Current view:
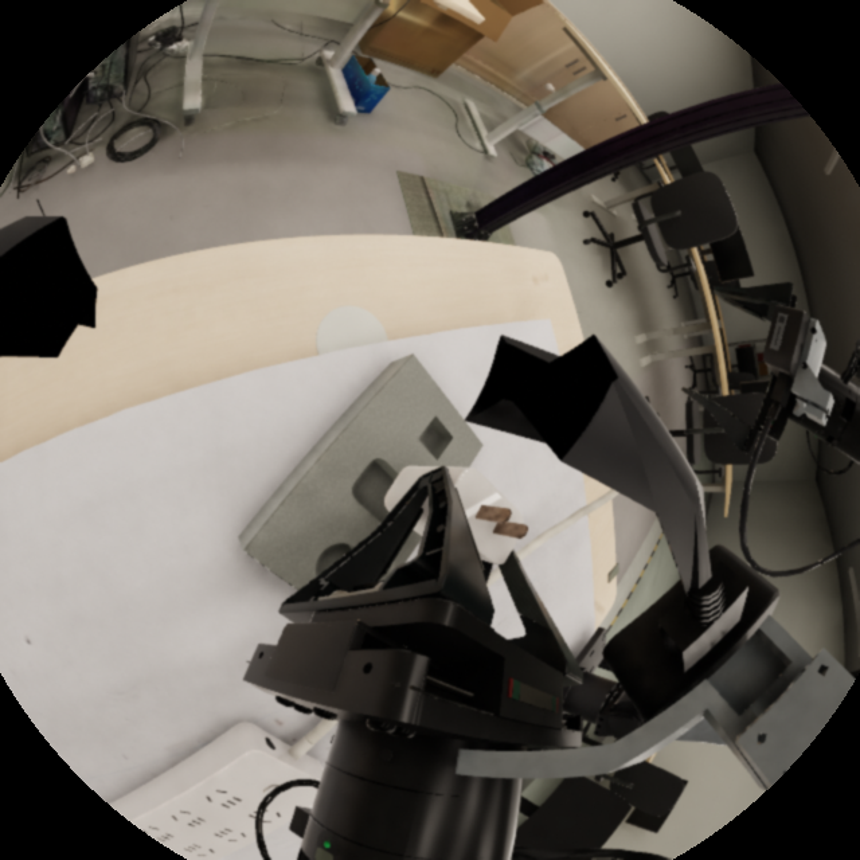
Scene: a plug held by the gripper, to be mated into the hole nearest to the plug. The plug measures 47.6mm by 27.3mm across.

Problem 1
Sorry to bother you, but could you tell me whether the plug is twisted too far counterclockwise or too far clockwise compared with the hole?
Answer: Counterclockwise
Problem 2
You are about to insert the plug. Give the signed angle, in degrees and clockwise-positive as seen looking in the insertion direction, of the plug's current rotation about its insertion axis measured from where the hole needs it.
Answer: -4.5°
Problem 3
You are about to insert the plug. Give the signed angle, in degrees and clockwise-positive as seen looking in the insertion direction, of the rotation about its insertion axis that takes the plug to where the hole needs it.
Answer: +4.5°
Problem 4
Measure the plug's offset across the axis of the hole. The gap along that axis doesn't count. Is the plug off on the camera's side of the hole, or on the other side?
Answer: the other side
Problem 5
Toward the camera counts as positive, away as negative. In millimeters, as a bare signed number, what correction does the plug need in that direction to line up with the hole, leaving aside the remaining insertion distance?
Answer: 7.8
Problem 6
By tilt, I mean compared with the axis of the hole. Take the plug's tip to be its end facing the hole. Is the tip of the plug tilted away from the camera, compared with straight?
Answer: Yes
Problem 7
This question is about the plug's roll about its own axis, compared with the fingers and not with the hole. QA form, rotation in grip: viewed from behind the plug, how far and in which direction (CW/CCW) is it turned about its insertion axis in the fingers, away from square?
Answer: 5.1° CCW
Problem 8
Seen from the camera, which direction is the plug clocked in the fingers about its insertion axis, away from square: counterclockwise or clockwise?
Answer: counterclockwise
